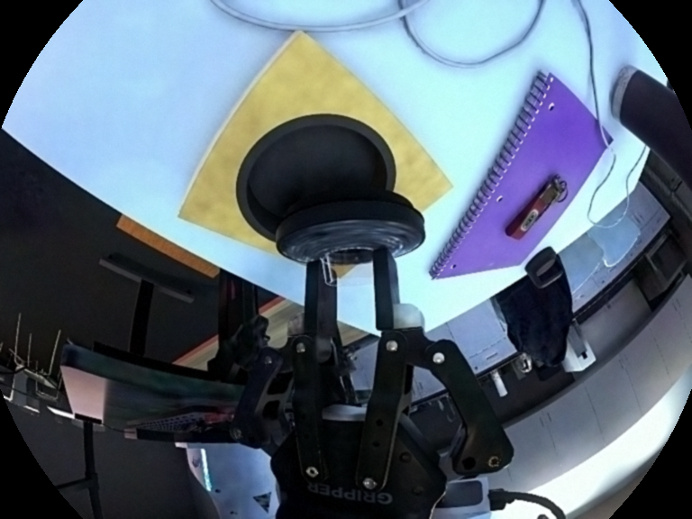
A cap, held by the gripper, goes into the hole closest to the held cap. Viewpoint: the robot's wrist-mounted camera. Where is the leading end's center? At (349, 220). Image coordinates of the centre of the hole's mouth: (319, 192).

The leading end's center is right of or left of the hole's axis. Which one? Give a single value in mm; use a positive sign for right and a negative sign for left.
10.4

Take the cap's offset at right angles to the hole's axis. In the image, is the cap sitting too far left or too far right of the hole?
Right

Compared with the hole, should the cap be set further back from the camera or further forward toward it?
Further forward

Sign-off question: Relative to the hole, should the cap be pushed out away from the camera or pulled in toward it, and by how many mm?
In toward the camera, 12.4 mm

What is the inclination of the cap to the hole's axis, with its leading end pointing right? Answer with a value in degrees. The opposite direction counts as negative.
14

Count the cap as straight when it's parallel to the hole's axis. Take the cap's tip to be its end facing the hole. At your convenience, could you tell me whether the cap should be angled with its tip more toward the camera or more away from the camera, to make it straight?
Away

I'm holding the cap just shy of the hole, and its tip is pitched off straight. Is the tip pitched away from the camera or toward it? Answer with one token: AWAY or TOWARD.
TOWARD
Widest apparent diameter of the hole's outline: 143 px
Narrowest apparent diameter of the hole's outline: 114 px
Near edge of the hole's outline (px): (295, 129)
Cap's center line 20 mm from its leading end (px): (352, 256)
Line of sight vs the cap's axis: 67 degrees
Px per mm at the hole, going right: 1.8
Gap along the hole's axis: 15.8 mm
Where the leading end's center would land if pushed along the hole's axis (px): (342, 202)
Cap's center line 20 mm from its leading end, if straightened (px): (359, 247)
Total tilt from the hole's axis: 25 degrees
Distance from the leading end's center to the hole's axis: 16.2 mm
